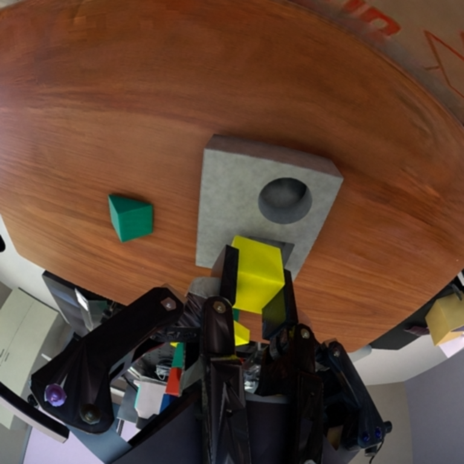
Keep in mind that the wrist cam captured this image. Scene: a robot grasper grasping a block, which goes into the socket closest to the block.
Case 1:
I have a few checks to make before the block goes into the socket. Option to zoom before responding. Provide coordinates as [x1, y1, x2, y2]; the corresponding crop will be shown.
[130, 200, 300, 370]
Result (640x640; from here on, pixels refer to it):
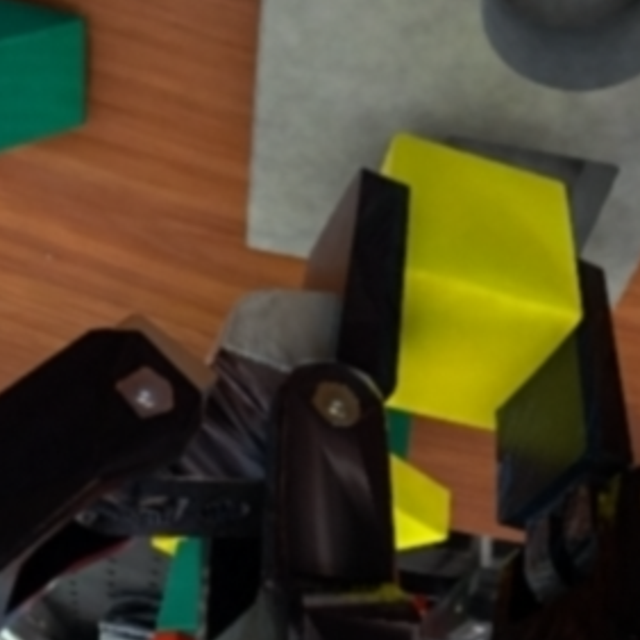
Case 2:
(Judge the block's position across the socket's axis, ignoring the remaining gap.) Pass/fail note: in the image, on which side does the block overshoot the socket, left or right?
Left
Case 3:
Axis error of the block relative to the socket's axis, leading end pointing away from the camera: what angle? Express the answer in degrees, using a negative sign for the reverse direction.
6
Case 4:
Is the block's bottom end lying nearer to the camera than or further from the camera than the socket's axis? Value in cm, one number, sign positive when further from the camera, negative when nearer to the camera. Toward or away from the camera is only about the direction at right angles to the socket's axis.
-0.45
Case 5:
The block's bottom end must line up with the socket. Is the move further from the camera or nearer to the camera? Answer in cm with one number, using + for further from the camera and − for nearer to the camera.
0.45
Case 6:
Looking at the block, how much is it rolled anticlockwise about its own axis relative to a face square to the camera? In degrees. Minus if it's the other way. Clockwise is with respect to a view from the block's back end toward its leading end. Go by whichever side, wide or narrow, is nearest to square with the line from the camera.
-19
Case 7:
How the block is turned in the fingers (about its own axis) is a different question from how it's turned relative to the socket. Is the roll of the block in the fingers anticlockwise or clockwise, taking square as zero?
anticlockwise
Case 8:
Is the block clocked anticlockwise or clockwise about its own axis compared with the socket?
clockwise
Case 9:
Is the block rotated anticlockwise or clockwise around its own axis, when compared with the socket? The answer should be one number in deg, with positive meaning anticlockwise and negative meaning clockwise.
-9
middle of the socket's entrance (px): (512, 213)
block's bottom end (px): (451, 221)
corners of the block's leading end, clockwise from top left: (396, 127), (566, 180), (497, 300), (344, 257)
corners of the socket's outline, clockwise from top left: (445, 133), (621, 165), (568, 280), (413, 255)
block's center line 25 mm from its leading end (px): (447, 334)
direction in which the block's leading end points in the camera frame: [0.08, -0.55, 0.83]
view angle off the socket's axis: 46 deg
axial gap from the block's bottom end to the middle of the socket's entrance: 0.65 cm
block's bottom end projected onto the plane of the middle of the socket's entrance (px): (452, 193)
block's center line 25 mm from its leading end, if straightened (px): (442, 344)
